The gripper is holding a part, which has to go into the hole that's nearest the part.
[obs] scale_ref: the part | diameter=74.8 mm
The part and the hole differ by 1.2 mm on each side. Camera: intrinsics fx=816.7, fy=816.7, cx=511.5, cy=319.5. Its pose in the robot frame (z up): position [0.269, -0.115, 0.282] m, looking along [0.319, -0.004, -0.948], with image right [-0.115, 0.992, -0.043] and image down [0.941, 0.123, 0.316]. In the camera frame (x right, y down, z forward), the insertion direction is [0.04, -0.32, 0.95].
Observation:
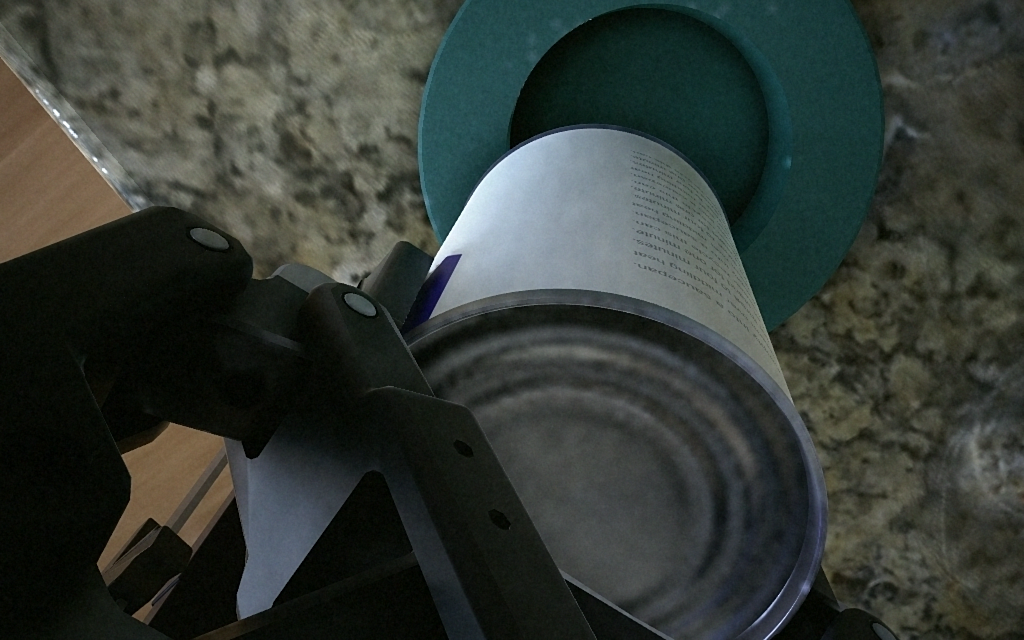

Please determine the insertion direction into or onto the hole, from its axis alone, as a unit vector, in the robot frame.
[0.00, 0.00, -1.00]

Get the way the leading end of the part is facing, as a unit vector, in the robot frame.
[-0.12, 0.07, -0.99]

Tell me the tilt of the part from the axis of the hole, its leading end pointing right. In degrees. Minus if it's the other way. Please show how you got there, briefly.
Leading end at (591, 262)
50 mm back along its center line: (582, 344)
If it were straight, that would be at (602, 321)
The difference has a component of 18.7 px left
At about 4.67 px/mm, that's 18.7 / 4.67 = 4.0 mm
Its tail end leans asin(4.0 / 50) = 5° that way, so its leading end points right
So: 5

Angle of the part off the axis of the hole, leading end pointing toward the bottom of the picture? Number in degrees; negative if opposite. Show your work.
Leading end at (591, 262)
50 mm back along its center line: (582, 344)
If it were straight, that would be at (602, 321)
The difference has a component of 24.1 px toward the bottom of the picture
At about 4.4 px/mm, that's 24.1 / 4.4 = 5.5 mm
Its tail end leans asin(5.5 / 50) = 6° that way, so its leading end points toward the top of the picture
So: -6

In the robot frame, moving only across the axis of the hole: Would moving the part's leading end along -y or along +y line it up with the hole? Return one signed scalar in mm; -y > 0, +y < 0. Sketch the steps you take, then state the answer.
Move right ≈ 14.9 mm, along [-0.12, 0.99, 0.00]
Move toward the bottom of the picture ≈ -27.5 mm, along [0.99, 0.12, 0.00]
y: 14.9 × 0.99 + -27.5 × 0.12 = 11.5 mm
So: -11.5

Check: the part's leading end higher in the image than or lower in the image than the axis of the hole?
Lower

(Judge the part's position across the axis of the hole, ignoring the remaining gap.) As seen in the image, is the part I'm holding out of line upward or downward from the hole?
downward

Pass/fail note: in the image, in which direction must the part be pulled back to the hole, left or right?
Right

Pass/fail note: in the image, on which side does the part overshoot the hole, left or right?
Left

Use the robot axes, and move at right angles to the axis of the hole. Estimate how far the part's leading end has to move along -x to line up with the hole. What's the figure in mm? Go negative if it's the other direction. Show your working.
Move right ≈ 14.9 mm, along [-0.12, 0.99, 0.00]
Move toward the bottom of the picture ≈ -27.5 mm, along [0.99, 0.12, 0.00]
x: 14.9 × -0.12 + -27.5 × 0.99 = -29.0 mm
So: 29.0
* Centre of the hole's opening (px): (647, 155)
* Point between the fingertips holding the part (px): (568, 391)
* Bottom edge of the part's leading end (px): (587, 383)
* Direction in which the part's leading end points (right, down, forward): [0.12, -0.42, 0.90]

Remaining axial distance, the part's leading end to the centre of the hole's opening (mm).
Hard to tell when looking along the axis: probably 0 to 21 mm. A side view would help.
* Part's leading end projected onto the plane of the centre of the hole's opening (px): (589, 253)
